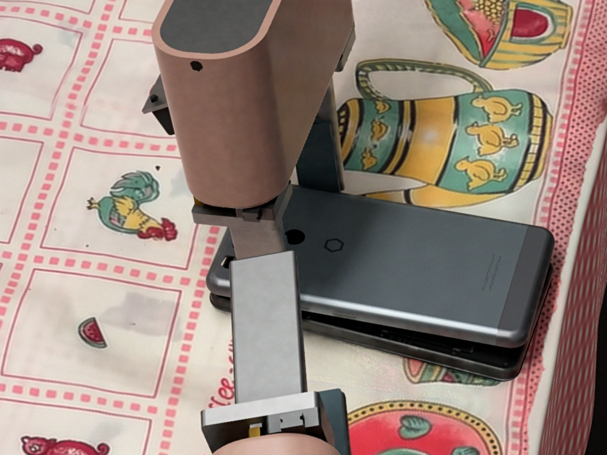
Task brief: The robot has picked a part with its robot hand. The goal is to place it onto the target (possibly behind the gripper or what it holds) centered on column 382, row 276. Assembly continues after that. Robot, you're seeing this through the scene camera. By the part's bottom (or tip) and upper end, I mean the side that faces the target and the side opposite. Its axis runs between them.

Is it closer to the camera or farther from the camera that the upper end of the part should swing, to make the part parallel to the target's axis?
closer
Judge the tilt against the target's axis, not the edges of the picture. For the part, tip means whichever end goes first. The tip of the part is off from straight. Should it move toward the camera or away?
away
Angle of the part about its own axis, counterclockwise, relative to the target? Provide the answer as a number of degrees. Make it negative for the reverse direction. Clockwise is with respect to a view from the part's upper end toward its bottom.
3.5
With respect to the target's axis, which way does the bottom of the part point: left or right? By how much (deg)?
0.5 degrees right
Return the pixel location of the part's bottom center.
(381, 263)
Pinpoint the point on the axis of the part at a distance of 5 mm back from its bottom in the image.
(381, 255)
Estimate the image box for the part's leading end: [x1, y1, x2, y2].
[201, 182, 557, 351]
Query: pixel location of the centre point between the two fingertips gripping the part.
(298, 245)
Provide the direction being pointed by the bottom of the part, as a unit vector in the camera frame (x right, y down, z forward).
[0.02, 0.72, 0.69]
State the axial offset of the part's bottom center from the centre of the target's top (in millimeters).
8.7
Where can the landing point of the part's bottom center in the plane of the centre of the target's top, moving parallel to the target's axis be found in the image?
(381, 275)
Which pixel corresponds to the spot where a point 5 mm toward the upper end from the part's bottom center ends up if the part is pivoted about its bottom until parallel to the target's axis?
(381, 256)
